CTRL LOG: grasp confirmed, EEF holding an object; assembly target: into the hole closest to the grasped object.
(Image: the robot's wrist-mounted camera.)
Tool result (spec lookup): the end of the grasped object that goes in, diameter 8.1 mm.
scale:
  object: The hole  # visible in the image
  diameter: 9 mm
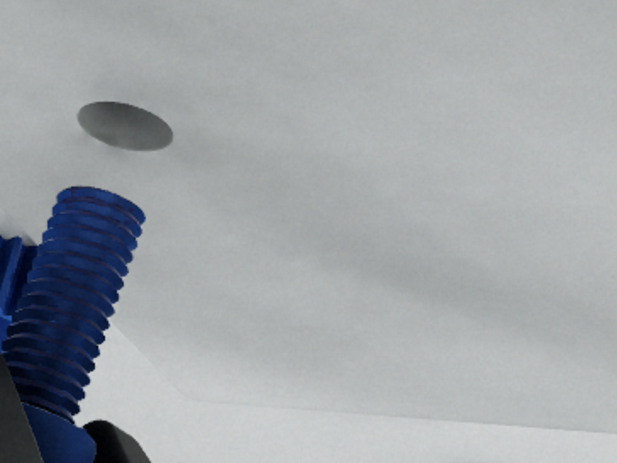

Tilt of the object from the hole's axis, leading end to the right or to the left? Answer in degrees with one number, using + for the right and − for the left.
4.5

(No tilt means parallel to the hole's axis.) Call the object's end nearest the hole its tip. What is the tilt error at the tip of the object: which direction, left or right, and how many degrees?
Right, 4.5°

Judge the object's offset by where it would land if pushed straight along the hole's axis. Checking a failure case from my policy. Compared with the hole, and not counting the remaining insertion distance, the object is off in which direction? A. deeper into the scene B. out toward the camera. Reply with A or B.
B
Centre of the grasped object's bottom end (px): (102, 206)
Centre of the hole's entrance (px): (124, 128)
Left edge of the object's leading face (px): (57, 191)
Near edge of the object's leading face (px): (106, 189)
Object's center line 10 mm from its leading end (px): (65, 309)
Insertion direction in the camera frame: [0.19, -0.86, 0.47]
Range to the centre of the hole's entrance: 14.0 cm
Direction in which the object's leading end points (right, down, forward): [0.27, -0.85, 0.45]
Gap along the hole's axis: 9.6 mm
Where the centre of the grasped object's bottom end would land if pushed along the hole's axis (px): (127, 114)
